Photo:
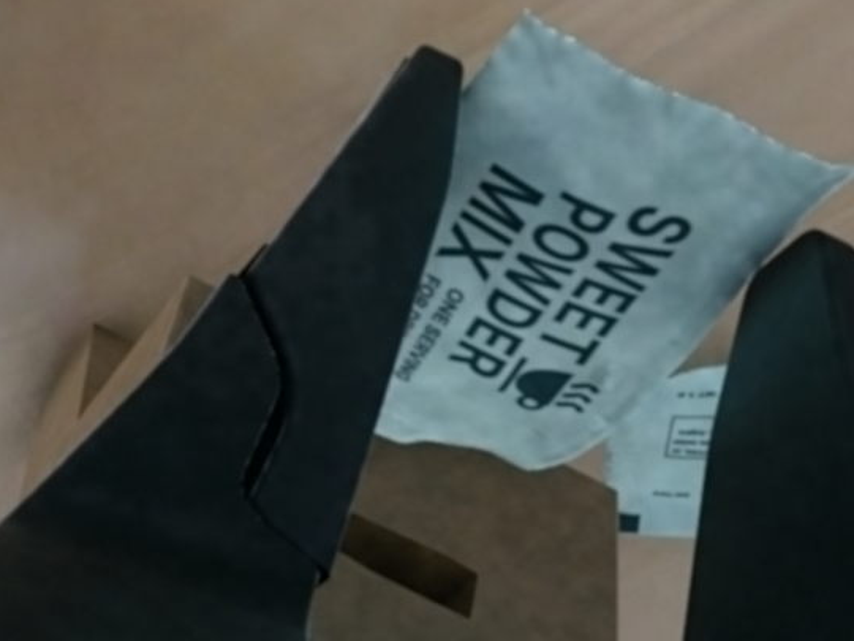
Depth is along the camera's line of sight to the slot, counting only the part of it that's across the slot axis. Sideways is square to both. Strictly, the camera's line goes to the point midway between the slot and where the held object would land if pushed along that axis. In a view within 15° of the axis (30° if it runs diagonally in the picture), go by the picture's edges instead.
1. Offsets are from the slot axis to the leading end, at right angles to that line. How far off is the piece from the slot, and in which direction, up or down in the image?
5.0 mm up

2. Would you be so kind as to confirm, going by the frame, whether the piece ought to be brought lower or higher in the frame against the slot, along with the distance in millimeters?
Lower, 5.0 mm

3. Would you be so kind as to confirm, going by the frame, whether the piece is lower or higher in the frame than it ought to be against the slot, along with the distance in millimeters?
Higher, 5.0 mm

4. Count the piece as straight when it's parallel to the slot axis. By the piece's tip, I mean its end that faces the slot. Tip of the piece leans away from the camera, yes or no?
Yes

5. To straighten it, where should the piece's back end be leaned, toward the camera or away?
It should be leaned away from the camera.

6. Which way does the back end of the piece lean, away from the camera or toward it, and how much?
Toward the camera, 10 degrees.
